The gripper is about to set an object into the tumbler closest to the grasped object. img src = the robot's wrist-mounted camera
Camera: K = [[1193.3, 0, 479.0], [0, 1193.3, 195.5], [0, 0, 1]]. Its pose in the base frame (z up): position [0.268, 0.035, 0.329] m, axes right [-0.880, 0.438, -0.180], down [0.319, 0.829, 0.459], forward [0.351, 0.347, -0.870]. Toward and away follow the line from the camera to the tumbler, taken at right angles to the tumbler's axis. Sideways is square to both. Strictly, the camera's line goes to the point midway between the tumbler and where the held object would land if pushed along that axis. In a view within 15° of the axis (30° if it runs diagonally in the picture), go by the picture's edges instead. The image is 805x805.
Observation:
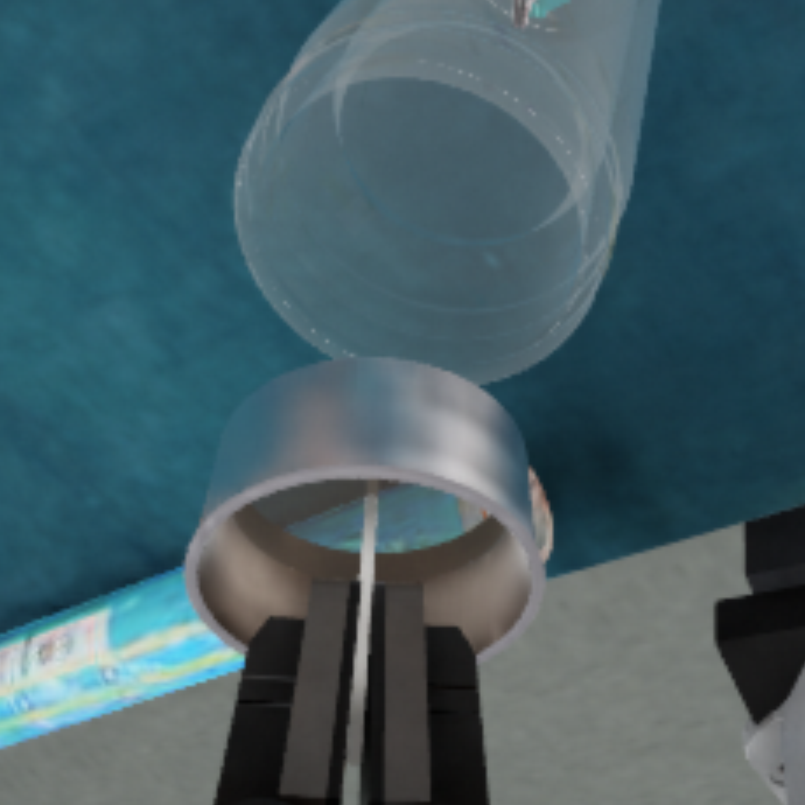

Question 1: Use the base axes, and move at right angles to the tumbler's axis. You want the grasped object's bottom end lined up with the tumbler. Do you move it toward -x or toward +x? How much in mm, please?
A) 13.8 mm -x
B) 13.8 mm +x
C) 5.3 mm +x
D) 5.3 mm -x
A
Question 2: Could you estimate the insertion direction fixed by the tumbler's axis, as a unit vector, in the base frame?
[0.00, 0.00, -1.00]
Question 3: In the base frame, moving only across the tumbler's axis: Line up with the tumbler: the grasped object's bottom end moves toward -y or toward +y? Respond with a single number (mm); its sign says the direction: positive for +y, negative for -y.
-24.3
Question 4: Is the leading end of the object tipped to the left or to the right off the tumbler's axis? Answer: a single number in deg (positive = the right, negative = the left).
-14
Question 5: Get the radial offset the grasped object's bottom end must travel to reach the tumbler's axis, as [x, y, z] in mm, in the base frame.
[-13.8, -24.3, 0.0]
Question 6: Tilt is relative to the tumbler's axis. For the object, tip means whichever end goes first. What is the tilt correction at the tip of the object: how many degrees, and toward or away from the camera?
5° away from the camera
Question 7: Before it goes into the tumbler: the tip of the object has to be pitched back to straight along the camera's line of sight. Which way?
Away from the lens
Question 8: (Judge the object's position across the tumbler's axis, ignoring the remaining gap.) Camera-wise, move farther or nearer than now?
Nearer
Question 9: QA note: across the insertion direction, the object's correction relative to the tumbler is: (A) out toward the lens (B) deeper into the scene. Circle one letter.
A
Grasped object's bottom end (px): [374, 466]
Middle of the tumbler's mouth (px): [413, 235]
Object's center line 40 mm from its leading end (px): [357, 711]
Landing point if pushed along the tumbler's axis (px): [409, 375]
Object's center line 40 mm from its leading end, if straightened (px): [292, 675]
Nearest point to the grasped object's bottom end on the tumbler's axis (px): [376, 316]
